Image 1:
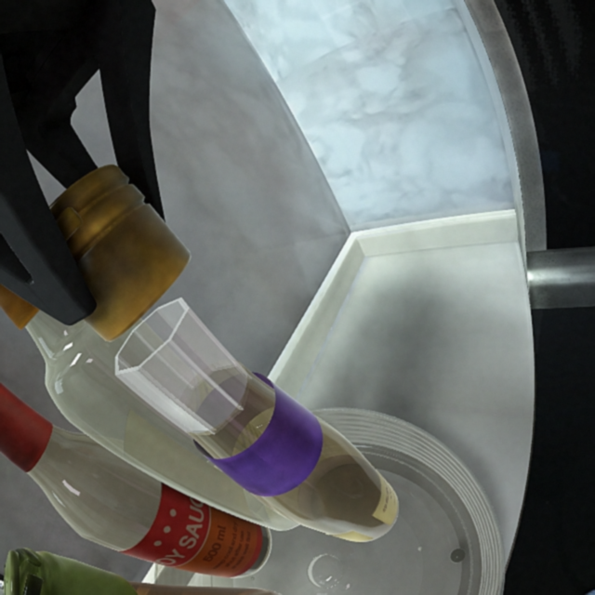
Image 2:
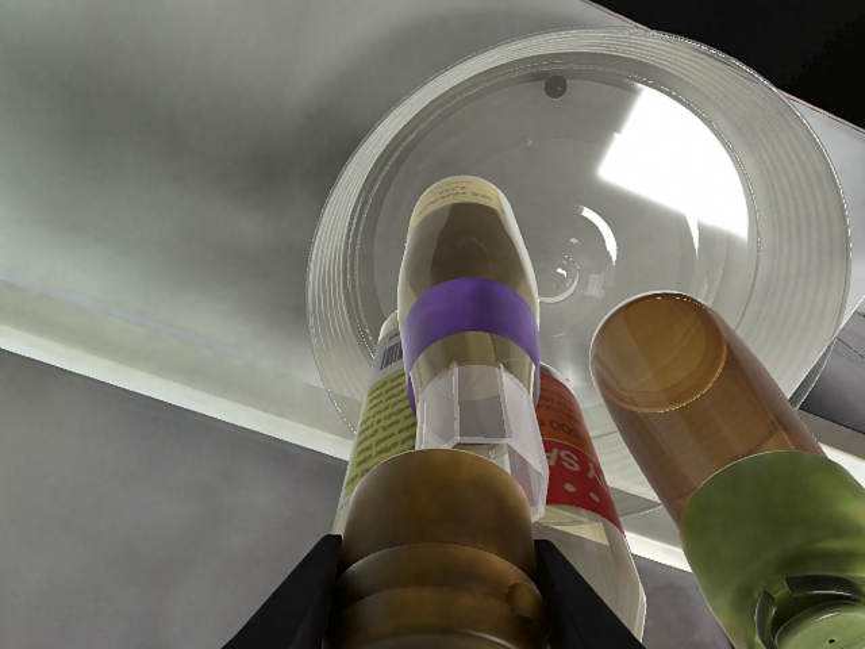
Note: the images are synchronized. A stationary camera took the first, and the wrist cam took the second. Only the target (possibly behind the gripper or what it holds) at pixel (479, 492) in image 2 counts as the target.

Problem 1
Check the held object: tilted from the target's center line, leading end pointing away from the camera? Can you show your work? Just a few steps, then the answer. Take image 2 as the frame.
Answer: If it were straight, the held object would be seen about 42° from end-on
It's seen about 49° from end-on
Its back end leans 49 - 42 = 7° away from the camera, so its leading end points toward the camera
=> No
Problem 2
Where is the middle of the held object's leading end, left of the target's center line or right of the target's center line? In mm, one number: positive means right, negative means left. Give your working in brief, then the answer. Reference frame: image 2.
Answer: Leading end at (439, 512), target at (479, 492)
Gap along the axis ≈ 6.7 mm
Pushed straight on, it lands at (439, 489)
Its miss has a component of 39.9 px left
Scale that way ≈ 5.02 px/mm
Offset = 39.9 / 5.02 = 7.9 mm
=> -7.9
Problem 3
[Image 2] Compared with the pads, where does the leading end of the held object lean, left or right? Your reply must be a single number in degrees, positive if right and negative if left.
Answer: 1
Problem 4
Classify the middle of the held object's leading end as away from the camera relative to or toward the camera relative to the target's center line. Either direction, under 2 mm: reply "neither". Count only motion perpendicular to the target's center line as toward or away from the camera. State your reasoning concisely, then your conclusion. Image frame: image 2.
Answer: Image 2: leading end at (439, 512), target at (479, 492)
Image 1: leading end at (147, 296), target at (148, 334)
Let g be the gap along the axis, d the offset away from image 2's camera, and s the offset to the right in image 2
s ≈ -7.9 mm
In image 2 it looks 3.3 mm out along the axis: 0.65 g + 0.76 d + 0.04 s = 3.3
In image 1 it looks 7.6 mm out along the axis: 0.95 g + 0.25 d - 0.19 s = 7.6
Solving: g = 6.7 mm, d = -0.9 mm
=> neither
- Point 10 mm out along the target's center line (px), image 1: (123, 306)
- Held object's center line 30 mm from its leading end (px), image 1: (76, 215)
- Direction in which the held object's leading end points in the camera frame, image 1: [0.55, 0.70, 0.46]
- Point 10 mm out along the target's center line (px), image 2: (482, 529)
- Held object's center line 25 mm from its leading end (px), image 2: (435, 640)
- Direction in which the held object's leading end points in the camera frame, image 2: [0.03, -0.52, 0.85]
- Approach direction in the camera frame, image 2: [0.03, -0.42, 0.91]
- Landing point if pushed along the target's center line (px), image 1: (162, 313)
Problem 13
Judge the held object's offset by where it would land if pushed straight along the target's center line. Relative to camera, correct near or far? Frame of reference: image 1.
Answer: Near
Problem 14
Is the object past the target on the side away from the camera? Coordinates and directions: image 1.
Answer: Yes
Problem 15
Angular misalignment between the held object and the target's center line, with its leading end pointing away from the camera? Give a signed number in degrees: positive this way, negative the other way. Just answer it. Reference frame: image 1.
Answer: -5
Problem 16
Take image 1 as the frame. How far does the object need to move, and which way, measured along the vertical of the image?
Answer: 6.7 mm toward the bottom
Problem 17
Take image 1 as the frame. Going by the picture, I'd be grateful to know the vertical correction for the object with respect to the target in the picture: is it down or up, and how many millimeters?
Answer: Down, 6.7 mm
